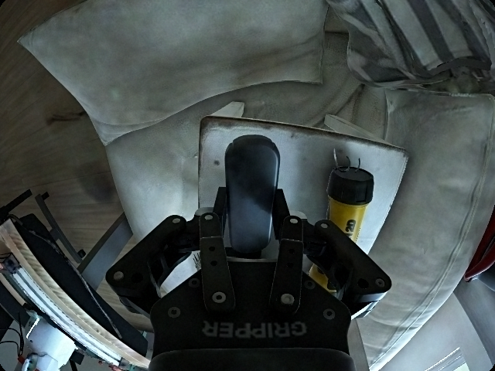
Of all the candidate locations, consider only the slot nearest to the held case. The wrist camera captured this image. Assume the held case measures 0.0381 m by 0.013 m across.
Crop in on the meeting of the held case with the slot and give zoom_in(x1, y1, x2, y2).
zoom_in(140, 90, 340, 290)
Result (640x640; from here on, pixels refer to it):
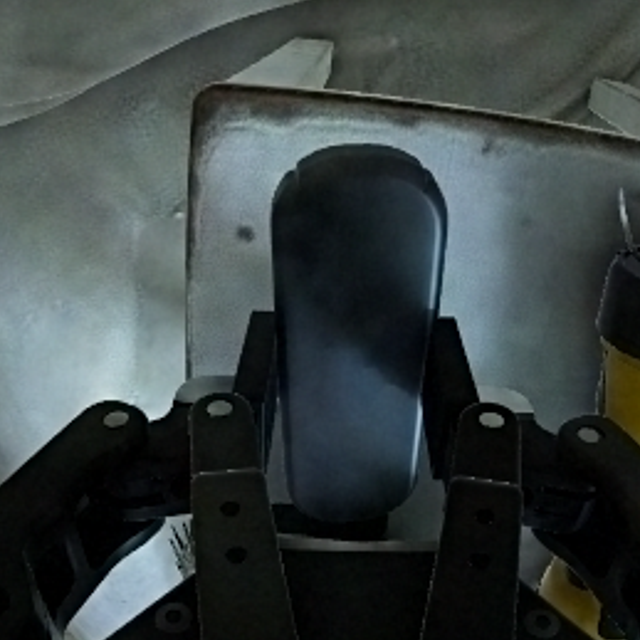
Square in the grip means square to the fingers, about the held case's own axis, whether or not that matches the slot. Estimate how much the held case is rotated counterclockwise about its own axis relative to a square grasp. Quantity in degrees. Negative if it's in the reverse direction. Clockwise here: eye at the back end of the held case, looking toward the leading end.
7
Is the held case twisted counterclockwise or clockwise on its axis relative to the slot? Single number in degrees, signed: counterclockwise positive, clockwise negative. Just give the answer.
14
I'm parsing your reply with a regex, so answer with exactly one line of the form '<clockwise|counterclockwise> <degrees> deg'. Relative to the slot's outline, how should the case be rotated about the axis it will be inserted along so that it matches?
clockwise 14 deg
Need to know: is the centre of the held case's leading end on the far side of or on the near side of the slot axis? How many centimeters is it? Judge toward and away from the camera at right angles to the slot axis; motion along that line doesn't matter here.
0.08 cm to the near side
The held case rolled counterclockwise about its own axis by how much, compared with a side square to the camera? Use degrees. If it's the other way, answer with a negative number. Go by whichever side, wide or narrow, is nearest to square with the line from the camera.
8
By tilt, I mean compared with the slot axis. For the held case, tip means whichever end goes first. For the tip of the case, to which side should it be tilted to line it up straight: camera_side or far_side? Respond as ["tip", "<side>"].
["tip", "camera_side"]
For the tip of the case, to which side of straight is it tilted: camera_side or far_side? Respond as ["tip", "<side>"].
["tip", "far_side"]
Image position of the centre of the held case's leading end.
[350, 509]
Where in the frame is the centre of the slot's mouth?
[324, 520]
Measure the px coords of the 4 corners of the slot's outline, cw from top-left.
[268, 502], [389, 507], [385, 538], [258, 531]
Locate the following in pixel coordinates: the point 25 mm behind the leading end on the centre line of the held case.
[352, 453]
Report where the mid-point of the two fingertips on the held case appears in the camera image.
[351, 345]
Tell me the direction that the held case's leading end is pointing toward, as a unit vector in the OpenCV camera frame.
[-0.02, 0.83, 0.56]
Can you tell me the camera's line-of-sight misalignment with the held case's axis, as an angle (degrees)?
39
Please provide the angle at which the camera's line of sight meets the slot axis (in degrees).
47
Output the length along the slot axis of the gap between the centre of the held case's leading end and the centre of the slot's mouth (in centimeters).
0.41
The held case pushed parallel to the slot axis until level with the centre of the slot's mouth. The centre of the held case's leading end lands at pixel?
[351, 519]
